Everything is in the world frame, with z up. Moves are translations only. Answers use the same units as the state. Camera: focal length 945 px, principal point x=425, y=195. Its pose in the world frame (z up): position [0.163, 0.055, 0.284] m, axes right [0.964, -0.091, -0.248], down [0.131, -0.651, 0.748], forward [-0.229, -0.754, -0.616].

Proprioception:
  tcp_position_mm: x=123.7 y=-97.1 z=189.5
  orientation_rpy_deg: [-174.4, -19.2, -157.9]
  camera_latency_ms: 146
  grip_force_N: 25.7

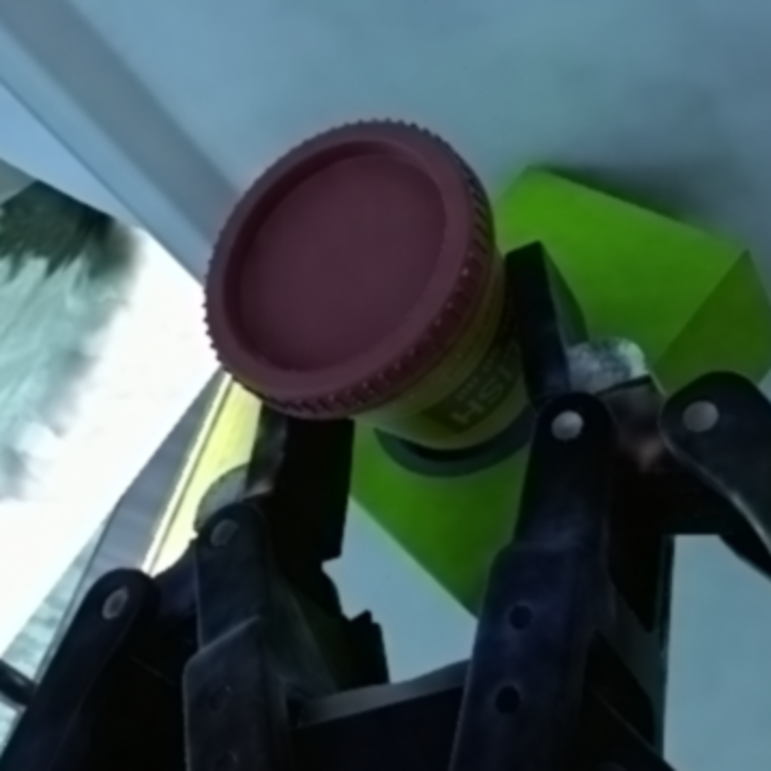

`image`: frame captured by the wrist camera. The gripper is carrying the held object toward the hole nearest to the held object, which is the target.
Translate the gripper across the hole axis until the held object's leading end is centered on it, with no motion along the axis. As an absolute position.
x=116.1 y=-100.3 z=181.7
